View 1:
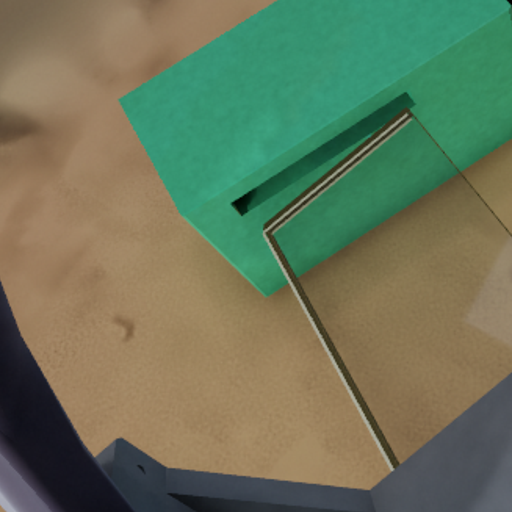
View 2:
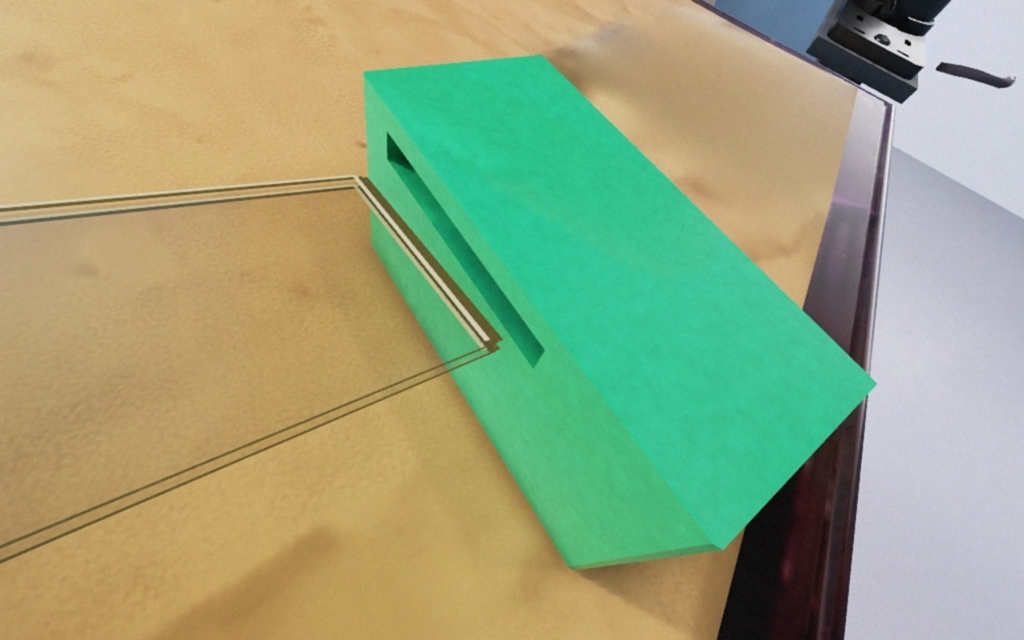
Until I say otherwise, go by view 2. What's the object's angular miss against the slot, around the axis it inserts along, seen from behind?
11 degrees counterclockwise

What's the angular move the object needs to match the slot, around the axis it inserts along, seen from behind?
11 degrees clockwise

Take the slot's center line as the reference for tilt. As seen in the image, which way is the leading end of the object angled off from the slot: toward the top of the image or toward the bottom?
bottom

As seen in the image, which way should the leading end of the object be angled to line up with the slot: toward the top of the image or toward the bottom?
top

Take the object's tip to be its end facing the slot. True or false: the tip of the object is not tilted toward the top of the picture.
True

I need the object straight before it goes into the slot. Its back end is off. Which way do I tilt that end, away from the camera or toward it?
Away from the camera.

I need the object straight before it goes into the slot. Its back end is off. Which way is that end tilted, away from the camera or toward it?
Toward the camera.
